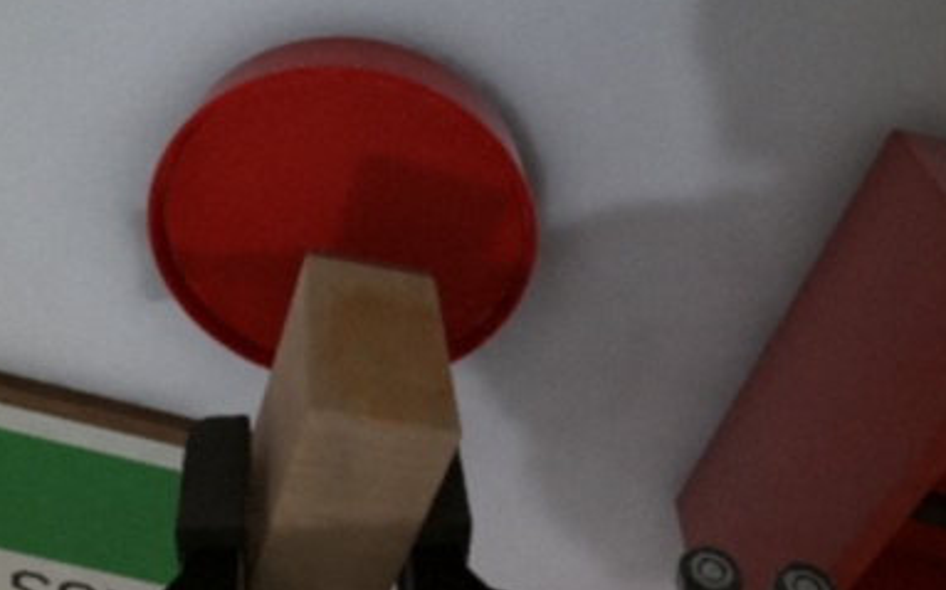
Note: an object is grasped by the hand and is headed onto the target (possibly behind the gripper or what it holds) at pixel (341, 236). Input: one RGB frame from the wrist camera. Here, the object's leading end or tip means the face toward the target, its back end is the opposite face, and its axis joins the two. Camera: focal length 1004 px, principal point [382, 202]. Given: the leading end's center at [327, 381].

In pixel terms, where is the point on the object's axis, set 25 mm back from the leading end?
[332, 528]

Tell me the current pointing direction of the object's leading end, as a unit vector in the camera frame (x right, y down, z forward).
[-0.07, -0.55, 0.83]

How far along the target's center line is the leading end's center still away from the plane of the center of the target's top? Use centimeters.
2.79 cm

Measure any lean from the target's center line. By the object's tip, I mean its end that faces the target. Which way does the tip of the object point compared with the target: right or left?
Left

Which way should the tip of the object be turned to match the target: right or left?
Right

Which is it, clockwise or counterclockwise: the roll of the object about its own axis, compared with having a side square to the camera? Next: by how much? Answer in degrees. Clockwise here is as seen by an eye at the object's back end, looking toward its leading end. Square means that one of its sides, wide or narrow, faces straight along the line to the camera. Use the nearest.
clockwise, 16°

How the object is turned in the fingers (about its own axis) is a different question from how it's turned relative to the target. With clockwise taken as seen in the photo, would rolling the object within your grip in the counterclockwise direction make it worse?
No

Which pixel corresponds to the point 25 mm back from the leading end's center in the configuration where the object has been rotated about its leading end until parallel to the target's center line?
[304, 530]

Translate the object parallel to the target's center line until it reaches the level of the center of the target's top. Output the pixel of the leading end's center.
[346, 259]

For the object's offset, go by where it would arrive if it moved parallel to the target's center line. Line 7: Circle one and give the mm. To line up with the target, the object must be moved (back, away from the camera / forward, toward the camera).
Forward, toward the camera, 4.4 mm

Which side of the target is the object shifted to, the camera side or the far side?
The far side, 4.4 mm.

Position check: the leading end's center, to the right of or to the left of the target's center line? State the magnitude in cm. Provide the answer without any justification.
right, 0.13 cm

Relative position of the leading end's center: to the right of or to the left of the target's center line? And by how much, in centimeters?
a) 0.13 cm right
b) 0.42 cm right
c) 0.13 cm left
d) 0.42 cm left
a

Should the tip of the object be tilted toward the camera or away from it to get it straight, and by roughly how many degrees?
Toward the camera, 2°

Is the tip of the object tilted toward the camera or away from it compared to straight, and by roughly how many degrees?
Away from the camera, 2°

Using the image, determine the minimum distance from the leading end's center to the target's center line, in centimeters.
0.46 cm
